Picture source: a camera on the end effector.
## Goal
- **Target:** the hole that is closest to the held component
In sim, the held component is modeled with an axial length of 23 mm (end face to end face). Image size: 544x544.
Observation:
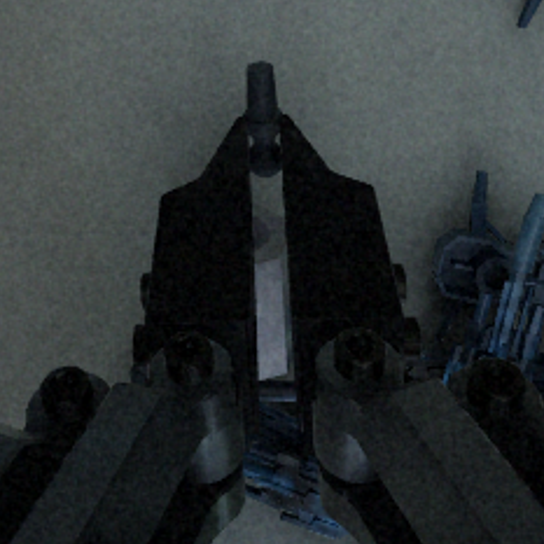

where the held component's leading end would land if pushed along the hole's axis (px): (270, 242)
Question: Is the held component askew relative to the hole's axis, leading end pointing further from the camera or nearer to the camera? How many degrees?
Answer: 1° nearer
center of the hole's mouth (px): (238, 234)
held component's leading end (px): (266, 174)
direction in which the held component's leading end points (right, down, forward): [0.11, 0.87, 0.49]
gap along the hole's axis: 17 mm
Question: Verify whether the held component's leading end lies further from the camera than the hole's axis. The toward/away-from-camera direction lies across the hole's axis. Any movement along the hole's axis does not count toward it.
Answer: no
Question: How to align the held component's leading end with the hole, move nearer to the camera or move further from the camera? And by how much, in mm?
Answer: 3 mm further
